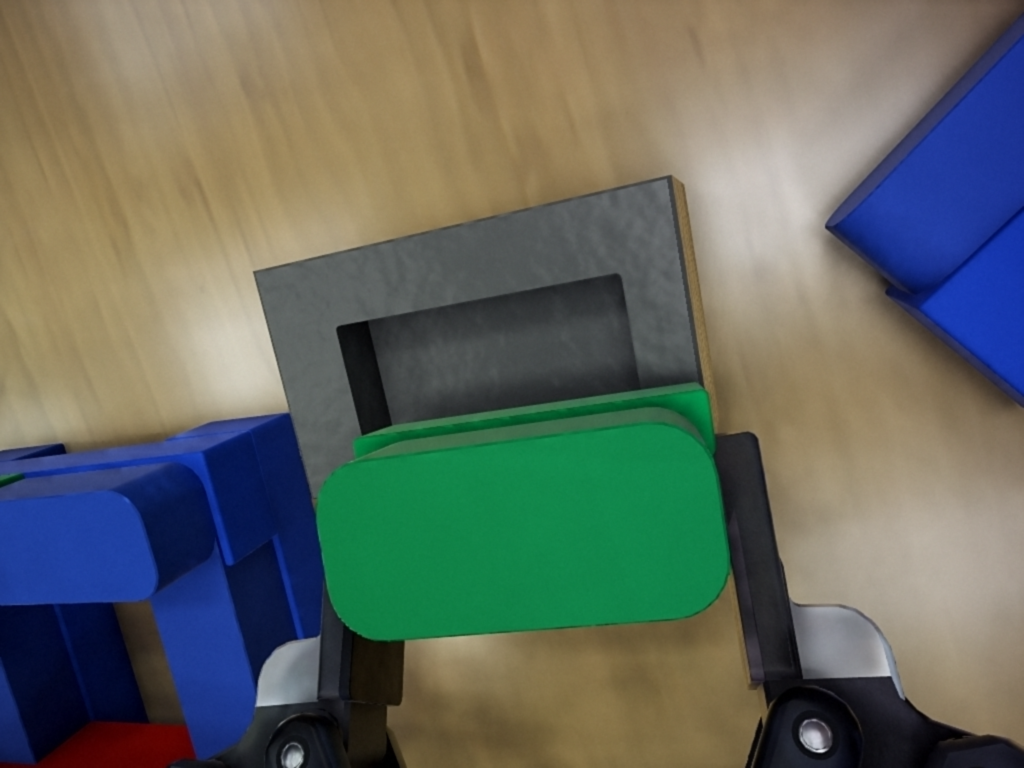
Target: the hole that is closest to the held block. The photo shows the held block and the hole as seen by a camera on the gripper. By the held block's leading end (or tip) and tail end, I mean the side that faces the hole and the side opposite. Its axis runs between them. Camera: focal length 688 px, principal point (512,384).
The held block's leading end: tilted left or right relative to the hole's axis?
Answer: Left

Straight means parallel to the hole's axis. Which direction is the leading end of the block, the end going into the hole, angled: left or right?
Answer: left

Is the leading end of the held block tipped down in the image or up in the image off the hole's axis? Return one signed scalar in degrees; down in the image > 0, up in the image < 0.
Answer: 9

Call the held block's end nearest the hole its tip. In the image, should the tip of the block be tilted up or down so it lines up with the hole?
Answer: up

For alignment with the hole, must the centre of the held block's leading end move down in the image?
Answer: No

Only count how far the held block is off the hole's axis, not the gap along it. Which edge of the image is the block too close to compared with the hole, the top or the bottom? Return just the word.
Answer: bottom

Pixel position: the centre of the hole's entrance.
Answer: (483,377)

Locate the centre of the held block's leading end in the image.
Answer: (549,481)

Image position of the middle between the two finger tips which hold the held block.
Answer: (541,456)

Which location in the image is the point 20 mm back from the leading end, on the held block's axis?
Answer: (532,505)

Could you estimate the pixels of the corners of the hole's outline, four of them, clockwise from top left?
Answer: (335,326), (620,272), (648,434), (369,464)

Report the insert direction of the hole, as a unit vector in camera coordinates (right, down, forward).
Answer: [0.29, -0.22, 0.93]

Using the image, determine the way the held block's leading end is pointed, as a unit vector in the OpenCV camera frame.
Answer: [0.20, -0.07, 0.98]

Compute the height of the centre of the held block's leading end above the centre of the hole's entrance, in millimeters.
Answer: 8

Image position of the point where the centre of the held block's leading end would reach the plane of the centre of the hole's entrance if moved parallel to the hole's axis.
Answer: (559,467)

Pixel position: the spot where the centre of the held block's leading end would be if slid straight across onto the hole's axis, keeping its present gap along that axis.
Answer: (469,386)

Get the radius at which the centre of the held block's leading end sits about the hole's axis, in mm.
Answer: 25
